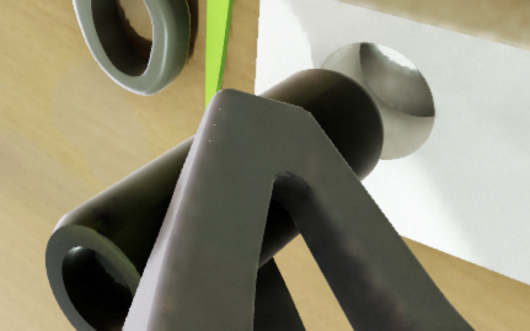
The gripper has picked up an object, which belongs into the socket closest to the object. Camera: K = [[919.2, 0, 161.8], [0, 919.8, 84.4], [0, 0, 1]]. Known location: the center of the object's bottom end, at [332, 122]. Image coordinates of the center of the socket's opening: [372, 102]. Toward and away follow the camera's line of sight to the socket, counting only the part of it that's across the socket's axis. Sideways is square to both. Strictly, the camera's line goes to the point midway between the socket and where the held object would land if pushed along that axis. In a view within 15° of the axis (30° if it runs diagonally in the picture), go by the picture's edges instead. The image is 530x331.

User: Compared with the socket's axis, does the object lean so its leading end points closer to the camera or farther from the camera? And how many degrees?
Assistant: 1° closer
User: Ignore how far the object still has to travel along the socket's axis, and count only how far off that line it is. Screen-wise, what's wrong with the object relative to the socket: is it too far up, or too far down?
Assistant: It's too far up on the screen.
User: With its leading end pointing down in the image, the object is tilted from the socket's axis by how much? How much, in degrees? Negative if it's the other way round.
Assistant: 4
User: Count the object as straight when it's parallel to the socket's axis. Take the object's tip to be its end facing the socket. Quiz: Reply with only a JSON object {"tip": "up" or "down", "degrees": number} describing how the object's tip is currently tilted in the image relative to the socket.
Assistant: {"tip": "down", "degrees": 4}
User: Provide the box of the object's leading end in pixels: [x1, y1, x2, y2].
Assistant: [280, 65, 387, 178]
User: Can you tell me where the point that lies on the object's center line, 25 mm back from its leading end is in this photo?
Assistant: [241, 188]
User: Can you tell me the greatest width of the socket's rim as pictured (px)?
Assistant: 130
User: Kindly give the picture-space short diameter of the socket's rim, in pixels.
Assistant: 106
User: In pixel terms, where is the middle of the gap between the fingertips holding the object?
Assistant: [225, 142]
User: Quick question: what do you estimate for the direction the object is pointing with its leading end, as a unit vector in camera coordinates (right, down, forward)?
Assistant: [0.64, -0.34, 0.69]
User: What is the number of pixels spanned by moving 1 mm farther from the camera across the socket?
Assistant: 5.0
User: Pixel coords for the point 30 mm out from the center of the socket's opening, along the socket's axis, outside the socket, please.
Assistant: [284, 184]
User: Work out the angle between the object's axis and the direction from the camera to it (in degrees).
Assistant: 39
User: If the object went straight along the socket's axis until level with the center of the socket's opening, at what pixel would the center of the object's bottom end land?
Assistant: [362, 95]
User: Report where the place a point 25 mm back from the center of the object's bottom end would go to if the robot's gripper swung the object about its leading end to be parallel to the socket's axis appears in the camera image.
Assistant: [250, 196]
